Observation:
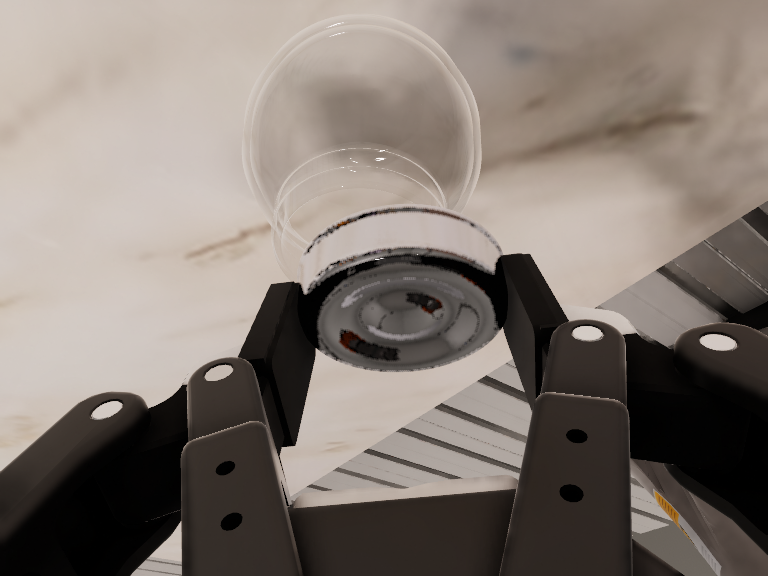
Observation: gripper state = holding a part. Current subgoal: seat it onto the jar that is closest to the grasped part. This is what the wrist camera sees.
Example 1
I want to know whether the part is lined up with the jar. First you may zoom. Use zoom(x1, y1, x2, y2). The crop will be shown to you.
zoom(200, 30, 610, 440)
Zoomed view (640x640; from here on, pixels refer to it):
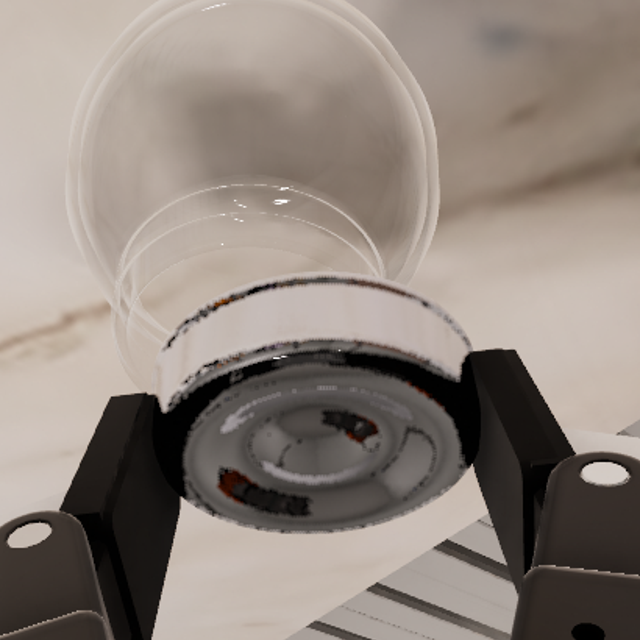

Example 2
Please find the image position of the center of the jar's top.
(251, 348)

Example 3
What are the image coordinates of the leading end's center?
(313, 386)

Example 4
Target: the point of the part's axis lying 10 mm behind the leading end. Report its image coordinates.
(317, 435)

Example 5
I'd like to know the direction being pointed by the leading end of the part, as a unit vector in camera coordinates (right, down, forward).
[-0.04, -0.79, 0.61]

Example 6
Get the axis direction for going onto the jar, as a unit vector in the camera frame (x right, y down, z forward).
[-0.01, -0.75, 0.66]

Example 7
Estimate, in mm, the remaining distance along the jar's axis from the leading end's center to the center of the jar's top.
10 mm

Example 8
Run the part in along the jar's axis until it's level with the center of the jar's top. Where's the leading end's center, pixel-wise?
(311, 344)

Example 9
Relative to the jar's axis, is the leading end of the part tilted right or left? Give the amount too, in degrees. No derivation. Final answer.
1.2 deg left

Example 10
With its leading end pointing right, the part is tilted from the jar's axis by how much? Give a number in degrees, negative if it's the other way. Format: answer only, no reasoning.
-1.2

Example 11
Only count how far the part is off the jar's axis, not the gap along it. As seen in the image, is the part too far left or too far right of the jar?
Too far right

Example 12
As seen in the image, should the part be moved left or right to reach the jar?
Left

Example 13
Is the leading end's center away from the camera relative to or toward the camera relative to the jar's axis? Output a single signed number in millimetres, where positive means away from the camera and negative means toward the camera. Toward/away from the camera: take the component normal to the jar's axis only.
-1

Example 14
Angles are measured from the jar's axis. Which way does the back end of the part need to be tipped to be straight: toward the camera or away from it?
The back end needs to be tipped toward the camera.

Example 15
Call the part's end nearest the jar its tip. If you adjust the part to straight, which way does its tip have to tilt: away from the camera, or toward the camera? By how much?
Away from the camera, 3.6 degrees
